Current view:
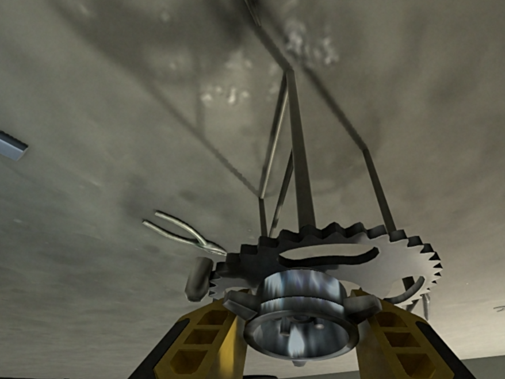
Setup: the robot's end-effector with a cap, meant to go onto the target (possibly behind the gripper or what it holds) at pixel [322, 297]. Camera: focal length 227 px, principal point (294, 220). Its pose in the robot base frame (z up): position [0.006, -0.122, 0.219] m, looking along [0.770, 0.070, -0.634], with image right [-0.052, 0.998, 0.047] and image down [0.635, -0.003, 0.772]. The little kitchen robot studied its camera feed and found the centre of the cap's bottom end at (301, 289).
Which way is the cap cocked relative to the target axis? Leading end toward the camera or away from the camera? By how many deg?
11° away
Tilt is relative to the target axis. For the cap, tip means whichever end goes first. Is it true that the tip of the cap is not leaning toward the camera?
Yes
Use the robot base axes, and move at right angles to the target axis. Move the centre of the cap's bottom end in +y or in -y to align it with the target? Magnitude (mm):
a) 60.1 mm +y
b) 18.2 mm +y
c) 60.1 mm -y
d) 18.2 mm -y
b
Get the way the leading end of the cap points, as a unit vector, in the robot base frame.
[0.19, 0.09, -0.98]
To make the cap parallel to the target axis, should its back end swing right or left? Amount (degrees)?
4° right
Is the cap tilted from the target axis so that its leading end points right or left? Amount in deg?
4° right
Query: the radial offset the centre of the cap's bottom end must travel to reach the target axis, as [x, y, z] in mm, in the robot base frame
[32.4, 18.2, 0.0]
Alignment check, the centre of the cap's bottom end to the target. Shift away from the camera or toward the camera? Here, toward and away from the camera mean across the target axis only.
Away
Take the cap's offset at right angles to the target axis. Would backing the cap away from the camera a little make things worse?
No
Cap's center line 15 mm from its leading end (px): (301, 313)
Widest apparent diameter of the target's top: 234 px
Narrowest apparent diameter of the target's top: 92 px
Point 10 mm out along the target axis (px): (324, 311)
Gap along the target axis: 7.0 mm
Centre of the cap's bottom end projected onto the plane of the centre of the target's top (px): (300, 277)
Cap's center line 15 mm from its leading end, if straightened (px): (303, 315)
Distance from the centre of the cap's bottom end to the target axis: 37.2 mm
